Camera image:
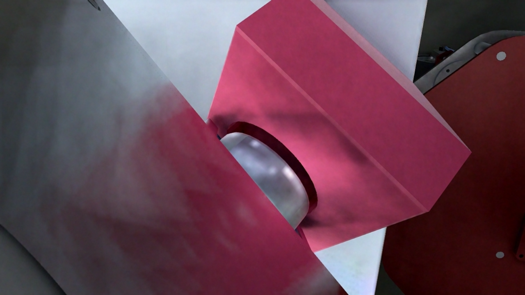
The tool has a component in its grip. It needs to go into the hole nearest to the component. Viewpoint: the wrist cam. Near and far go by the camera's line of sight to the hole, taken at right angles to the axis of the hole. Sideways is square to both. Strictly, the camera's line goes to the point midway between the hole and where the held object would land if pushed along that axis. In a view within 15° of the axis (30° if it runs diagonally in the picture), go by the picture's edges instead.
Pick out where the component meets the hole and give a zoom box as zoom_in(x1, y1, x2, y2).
zoom_in(180, 70, 380, 270)
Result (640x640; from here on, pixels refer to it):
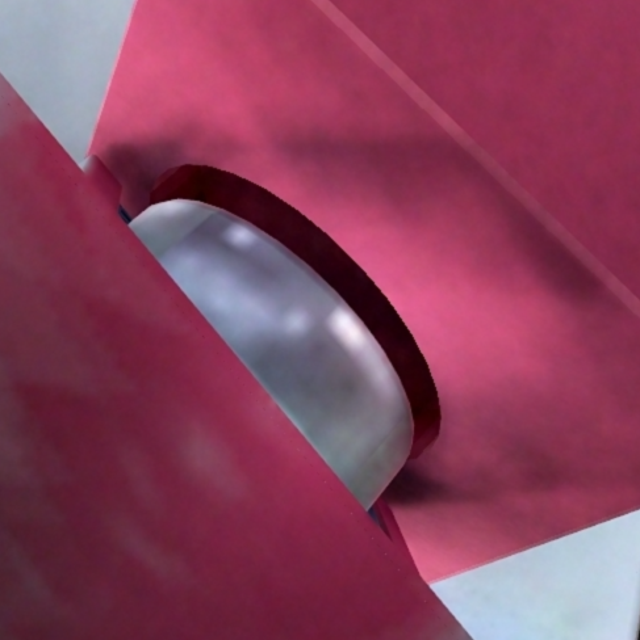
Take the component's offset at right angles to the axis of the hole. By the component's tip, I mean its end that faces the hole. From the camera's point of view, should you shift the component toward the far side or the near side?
The near side
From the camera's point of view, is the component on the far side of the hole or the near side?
The far side
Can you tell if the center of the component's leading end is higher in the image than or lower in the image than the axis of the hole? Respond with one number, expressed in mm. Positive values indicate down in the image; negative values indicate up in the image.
+0.4
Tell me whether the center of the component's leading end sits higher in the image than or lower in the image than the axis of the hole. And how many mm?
lower, 0.4 mm
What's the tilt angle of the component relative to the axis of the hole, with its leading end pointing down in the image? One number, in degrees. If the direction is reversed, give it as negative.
-1.0
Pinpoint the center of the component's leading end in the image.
(276, 333)
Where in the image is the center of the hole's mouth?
(286, 318)
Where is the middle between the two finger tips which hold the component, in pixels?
(180, 394)
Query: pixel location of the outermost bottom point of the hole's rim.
(421, 456)
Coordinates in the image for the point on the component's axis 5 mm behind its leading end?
(250, 360)
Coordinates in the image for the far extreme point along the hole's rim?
(237, 366)
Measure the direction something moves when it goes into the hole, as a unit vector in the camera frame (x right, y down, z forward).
[0.66, -0.62, 0.43]
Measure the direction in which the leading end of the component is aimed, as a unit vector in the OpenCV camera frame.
[0.65, -0.63, 0.42]
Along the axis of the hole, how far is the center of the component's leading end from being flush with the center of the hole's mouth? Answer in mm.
1.1 mm
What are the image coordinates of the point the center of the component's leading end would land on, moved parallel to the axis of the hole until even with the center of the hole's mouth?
(282, 327)
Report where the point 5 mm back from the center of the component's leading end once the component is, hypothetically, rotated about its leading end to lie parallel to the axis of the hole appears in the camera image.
(249, 359)
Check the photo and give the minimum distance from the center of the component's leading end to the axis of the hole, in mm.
3.0 mm
